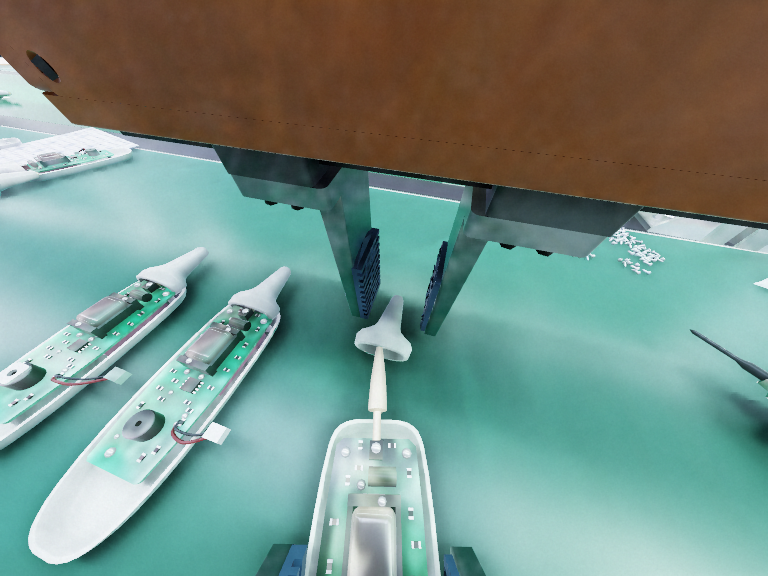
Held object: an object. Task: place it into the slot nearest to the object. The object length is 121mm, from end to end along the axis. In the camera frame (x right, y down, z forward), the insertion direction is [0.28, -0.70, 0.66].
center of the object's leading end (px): [379, 347]
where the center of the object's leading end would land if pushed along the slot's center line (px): [380, 344]
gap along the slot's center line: 1.8 mm

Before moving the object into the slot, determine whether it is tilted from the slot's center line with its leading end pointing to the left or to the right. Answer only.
left

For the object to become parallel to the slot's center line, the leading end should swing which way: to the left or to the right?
right
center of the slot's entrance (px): [380, 351]
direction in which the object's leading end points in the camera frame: [0.02, -0.75, 0.66]

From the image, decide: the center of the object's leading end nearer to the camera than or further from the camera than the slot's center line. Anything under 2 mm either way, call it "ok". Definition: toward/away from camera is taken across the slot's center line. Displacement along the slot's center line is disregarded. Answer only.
nearer

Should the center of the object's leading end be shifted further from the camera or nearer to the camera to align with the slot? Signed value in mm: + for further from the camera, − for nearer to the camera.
6.8
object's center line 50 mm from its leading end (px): [374, 507]
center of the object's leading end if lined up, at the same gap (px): [379, 355]
